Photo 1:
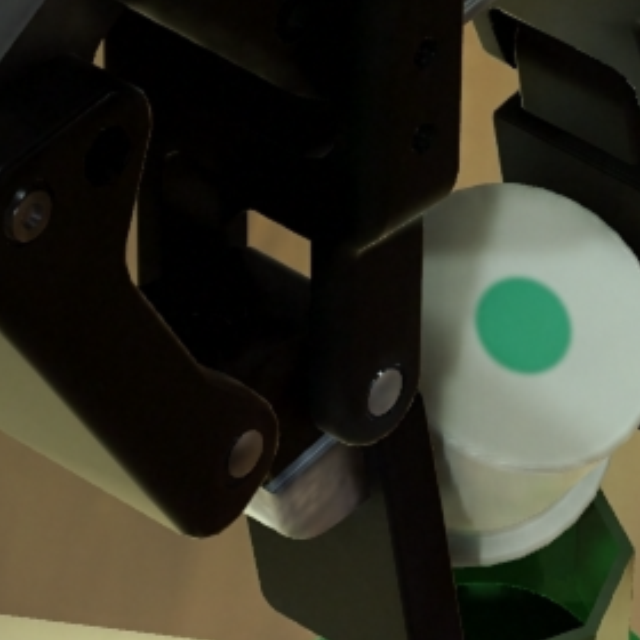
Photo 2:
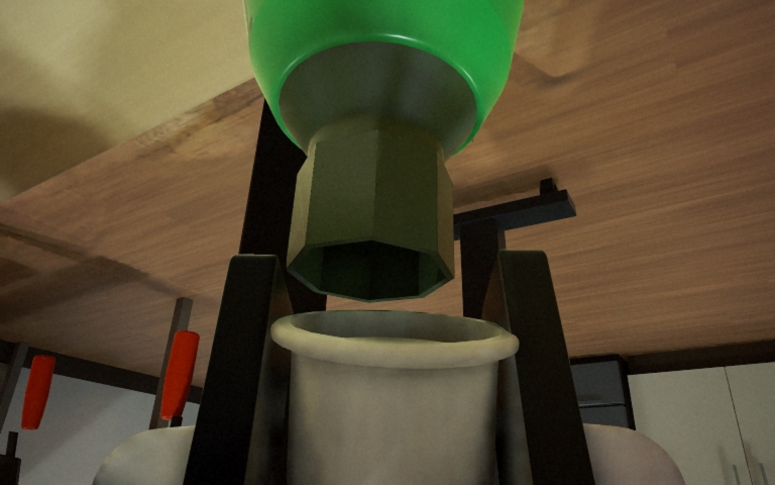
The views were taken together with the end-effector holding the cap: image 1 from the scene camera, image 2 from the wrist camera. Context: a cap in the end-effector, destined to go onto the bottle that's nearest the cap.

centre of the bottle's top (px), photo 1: (489, 550)
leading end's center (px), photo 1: (443, 397)
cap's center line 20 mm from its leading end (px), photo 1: (510, 337)
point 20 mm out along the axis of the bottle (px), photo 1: (493, 434)
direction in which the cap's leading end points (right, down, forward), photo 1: [-0.39, 0.29, 0.87]
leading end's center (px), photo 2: (395, 324)
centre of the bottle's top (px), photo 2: (370, 273)
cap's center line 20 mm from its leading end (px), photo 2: (389, 460)
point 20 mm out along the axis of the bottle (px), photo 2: (364, 390)
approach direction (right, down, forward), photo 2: [0.03, -0.90, 0.44]
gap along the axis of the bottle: 12 mm
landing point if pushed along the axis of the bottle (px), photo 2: (397, 249)
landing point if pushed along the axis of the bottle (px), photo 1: (442, 468)
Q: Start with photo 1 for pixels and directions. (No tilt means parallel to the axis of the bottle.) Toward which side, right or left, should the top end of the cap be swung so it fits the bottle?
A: left
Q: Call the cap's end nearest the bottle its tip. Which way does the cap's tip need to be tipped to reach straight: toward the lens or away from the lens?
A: Toward the lens, by 18°.
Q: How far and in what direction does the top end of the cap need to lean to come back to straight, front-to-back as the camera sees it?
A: 18° away from the camera
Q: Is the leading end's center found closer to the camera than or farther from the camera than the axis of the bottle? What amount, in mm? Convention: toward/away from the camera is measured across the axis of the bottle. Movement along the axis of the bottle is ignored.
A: farther, 10 mm
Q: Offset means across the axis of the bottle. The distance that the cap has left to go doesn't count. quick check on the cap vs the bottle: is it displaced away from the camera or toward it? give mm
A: away from the camera, 10 mm
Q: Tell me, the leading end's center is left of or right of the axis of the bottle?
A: left
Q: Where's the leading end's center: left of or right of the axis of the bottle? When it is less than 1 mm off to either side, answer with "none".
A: left
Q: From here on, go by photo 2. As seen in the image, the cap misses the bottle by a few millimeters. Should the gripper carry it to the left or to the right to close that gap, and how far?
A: To the left, 4 mm
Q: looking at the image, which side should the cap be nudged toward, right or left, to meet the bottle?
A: left
